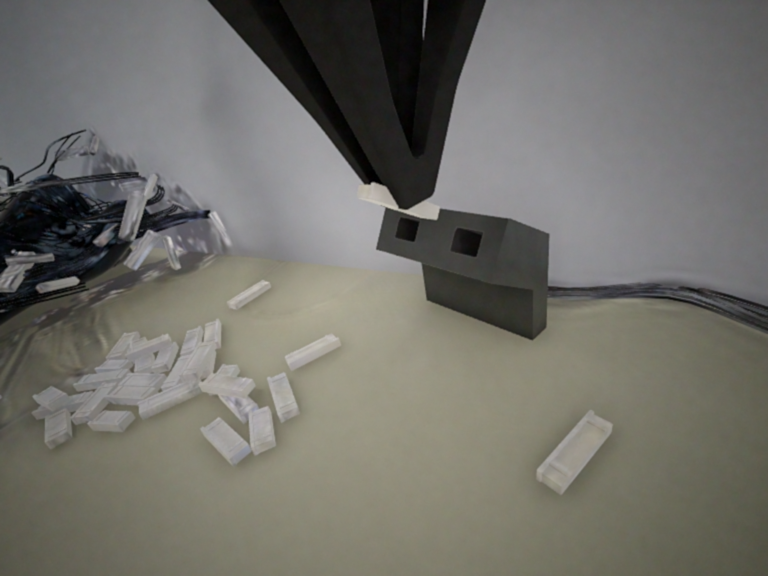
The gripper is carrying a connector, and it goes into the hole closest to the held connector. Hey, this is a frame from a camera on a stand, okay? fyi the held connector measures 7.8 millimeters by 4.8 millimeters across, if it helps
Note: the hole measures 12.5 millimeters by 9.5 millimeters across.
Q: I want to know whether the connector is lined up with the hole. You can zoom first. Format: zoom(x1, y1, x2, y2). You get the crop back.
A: zoom(330, 160, 500, 330)
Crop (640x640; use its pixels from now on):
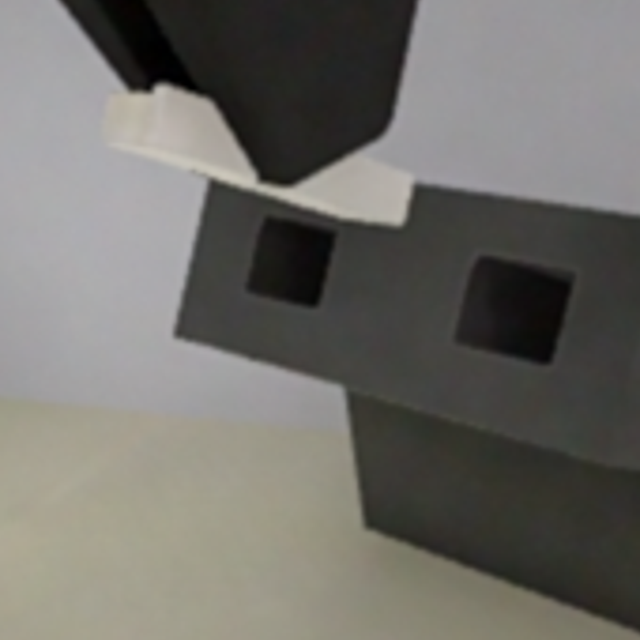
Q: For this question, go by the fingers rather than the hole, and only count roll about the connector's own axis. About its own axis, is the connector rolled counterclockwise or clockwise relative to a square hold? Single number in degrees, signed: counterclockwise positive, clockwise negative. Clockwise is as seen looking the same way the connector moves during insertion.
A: 1.1
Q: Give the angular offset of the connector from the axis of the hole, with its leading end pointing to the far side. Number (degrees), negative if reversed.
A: 0.0
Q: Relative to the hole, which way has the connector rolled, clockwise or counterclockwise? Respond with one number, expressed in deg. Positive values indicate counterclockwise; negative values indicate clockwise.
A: 1.5
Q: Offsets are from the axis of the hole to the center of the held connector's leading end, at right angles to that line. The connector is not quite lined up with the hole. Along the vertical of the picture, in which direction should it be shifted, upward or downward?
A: Downward
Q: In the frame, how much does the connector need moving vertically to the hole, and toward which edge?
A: 6.6 mm, toward the bottom edge
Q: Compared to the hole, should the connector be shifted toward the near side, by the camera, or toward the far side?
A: Toward the near side, 6.8 mm.
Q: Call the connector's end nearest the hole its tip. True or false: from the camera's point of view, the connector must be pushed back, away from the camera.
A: False
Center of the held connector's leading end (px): (378, 197)
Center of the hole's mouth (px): (512, 308)
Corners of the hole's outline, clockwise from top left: (474, 252), (577, 271), (551, 368), (451, 343)
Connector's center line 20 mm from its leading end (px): (228, 146)
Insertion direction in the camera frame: [0.72, 0.07, 0.69]
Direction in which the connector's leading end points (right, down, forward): [0.72, 0.08, 0.69]
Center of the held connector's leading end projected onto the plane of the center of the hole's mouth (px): (480, 230)
